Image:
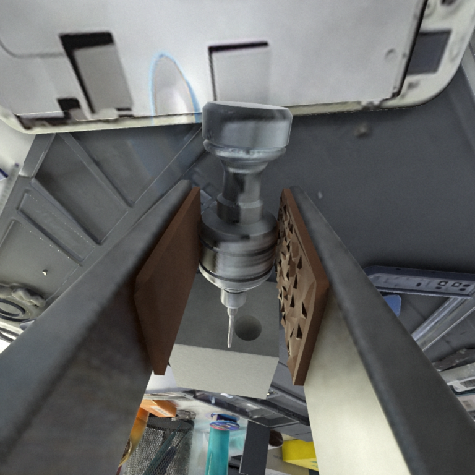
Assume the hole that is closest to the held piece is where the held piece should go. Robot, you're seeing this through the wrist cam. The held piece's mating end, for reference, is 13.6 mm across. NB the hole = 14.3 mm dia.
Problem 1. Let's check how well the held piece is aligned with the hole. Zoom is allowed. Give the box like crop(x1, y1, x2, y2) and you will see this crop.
crop(170, 205, 440, 475)
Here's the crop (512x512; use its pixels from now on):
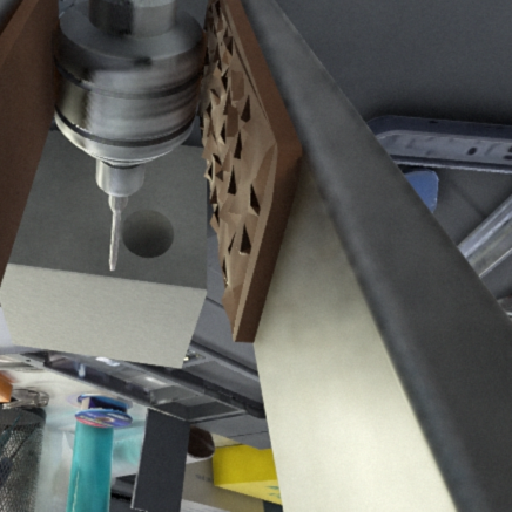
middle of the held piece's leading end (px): (112, 269)
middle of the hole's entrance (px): (147, 232)
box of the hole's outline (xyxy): [121, 209, 174, 257]
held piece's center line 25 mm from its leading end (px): (119, 187)
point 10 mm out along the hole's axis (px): (150, 212)
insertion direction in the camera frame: [-0.04, 0.74, 0.67]
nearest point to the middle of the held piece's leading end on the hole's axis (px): (151, 202)
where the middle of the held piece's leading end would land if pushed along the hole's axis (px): (111, 297)
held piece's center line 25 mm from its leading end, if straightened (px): (114, 208)
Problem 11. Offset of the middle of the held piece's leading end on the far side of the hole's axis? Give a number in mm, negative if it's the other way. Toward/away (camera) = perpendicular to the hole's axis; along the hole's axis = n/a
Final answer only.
-18.3
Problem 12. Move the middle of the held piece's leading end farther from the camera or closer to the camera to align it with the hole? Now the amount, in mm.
18.3 mm farther
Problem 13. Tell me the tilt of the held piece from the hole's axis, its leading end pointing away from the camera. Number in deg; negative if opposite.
-12
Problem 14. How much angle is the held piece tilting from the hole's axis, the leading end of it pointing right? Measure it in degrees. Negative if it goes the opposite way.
-1
